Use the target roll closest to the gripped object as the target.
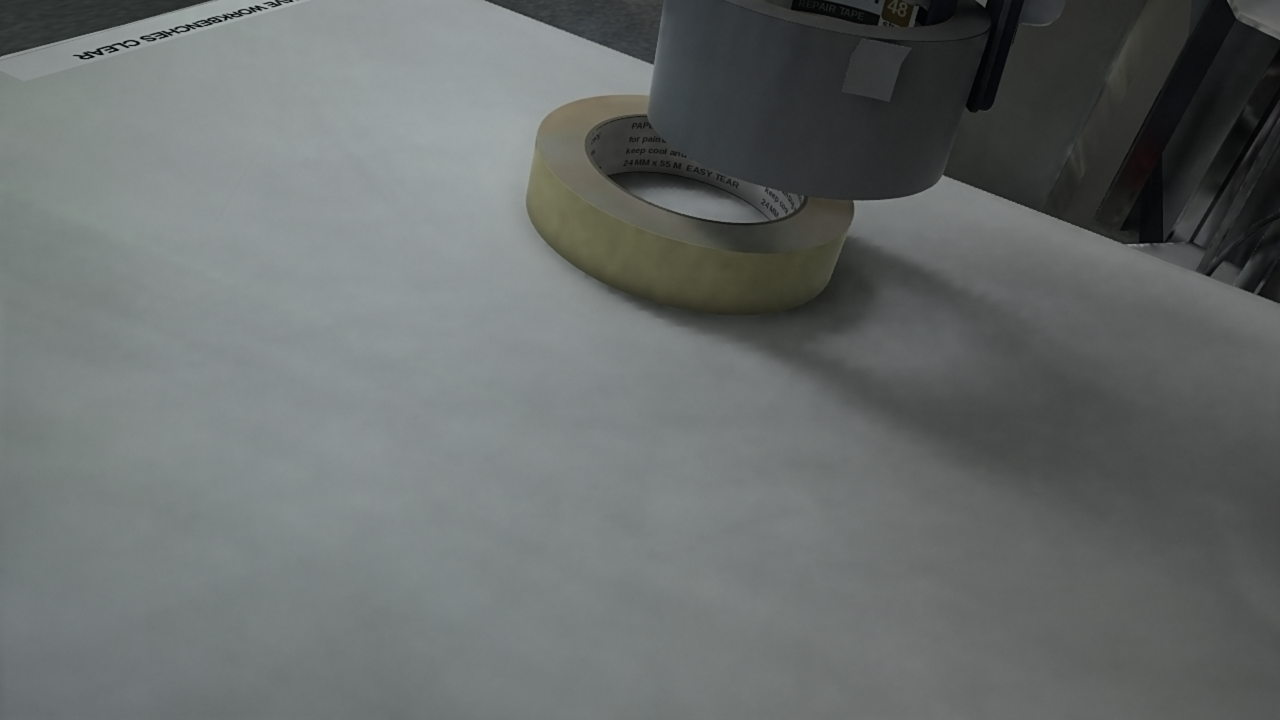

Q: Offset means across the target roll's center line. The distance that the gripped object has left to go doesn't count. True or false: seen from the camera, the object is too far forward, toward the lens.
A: True
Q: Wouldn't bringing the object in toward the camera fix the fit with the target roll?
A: No
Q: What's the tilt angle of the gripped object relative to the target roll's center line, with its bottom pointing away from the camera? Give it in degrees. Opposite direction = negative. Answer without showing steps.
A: -1
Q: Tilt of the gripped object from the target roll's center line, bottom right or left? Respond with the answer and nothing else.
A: Right
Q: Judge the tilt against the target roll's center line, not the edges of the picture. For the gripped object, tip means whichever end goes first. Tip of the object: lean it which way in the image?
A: Left
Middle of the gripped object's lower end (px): (795, 132)
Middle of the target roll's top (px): (697, 165)
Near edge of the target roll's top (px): (669, 238)
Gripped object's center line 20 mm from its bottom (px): (809, 75)
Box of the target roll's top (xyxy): [537, 94, 853, 252]
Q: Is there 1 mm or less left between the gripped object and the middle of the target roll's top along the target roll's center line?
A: No
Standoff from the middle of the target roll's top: 23 mm
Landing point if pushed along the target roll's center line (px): (775, 192)
